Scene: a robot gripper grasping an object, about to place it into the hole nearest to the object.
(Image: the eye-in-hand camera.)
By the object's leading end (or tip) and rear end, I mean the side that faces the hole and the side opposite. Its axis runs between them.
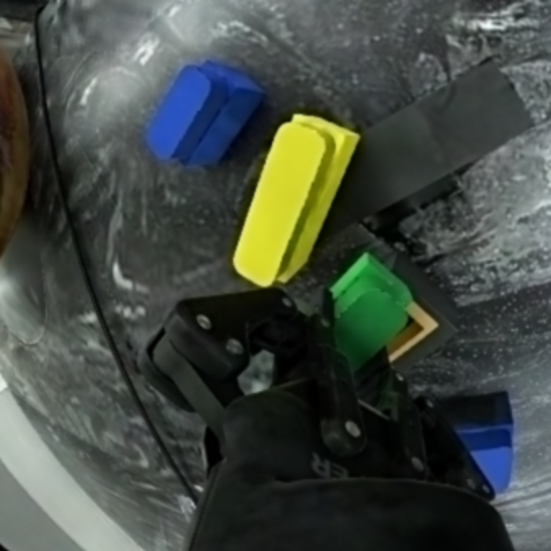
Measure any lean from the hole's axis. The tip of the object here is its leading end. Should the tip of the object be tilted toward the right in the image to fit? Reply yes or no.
yes
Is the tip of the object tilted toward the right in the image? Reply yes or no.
no
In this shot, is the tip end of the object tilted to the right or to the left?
It's tilted to the left.
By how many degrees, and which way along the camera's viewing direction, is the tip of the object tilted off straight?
6° away from the camera
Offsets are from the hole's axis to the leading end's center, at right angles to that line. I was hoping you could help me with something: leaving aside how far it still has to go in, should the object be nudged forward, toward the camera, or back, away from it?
back
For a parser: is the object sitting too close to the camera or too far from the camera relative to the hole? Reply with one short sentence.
It is too close to the camera.
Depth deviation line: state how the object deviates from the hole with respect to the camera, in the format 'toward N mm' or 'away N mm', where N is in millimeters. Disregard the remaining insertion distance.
toward 22.1 mm
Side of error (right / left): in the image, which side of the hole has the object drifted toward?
Left
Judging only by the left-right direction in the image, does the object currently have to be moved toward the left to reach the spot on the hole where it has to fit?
No
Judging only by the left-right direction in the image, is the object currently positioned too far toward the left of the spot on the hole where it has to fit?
Yes
